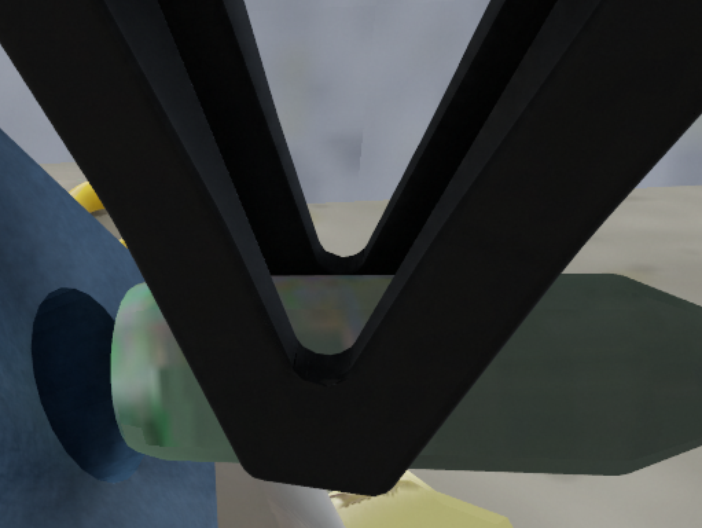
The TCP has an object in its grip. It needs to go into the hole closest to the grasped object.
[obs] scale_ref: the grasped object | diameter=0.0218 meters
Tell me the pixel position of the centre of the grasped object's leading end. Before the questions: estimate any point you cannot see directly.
(134, 367)
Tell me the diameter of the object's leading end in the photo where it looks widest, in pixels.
170 px
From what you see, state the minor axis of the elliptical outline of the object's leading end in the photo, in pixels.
50 px
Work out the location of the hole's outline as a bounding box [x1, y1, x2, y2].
[31, 287, 147, 483]
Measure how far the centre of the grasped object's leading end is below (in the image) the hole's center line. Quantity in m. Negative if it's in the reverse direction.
-0.0002
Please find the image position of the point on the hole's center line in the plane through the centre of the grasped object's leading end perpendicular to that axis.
(134, 369)
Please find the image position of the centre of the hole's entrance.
(93, 382)
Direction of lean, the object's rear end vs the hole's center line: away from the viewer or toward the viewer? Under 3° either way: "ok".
Away
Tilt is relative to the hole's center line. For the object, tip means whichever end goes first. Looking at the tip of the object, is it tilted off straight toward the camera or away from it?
Toward
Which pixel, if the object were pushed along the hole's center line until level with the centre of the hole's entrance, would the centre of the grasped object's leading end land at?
(93, 380)
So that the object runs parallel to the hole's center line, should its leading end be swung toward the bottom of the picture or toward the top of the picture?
Down
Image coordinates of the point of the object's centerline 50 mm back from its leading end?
(622, 374)
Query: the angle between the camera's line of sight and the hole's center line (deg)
59.5°
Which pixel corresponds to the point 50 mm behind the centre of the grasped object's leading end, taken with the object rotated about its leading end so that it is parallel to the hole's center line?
(598, 217)
